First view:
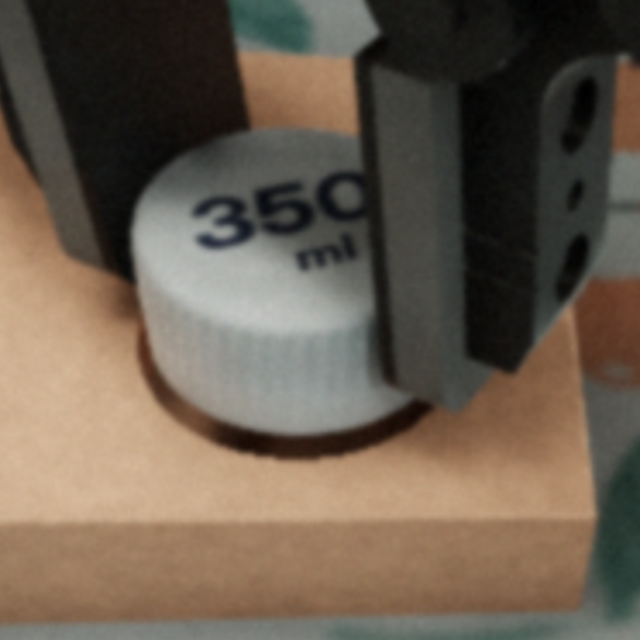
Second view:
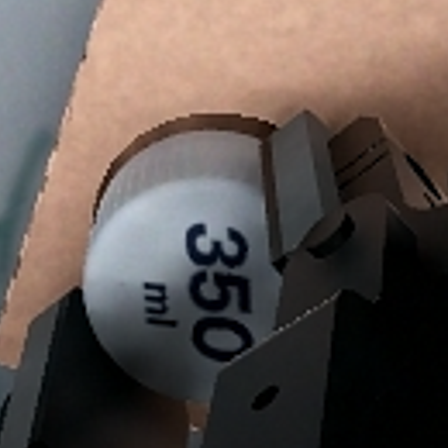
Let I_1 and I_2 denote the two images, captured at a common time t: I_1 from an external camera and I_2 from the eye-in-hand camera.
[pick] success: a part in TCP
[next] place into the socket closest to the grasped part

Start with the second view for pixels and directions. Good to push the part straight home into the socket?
Yes. It's lined up and straight, so push it straight in.
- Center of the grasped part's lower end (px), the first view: (304, 327)
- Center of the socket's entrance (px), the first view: (303, 338)
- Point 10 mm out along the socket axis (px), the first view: (298, 267)
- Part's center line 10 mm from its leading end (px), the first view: (298, 252)
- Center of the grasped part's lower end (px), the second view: (214, 240)
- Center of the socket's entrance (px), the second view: (219, 232)
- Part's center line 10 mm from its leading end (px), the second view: (210, 278)
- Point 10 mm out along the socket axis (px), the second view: (213, 270)
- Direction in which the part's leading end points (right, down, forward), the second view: [0.10, -0.30, 0.95]
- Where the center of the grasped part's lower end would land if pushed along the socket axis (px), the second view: (215, 232)
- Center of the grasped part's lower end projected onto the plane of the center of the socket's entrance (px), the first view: (305, 342)
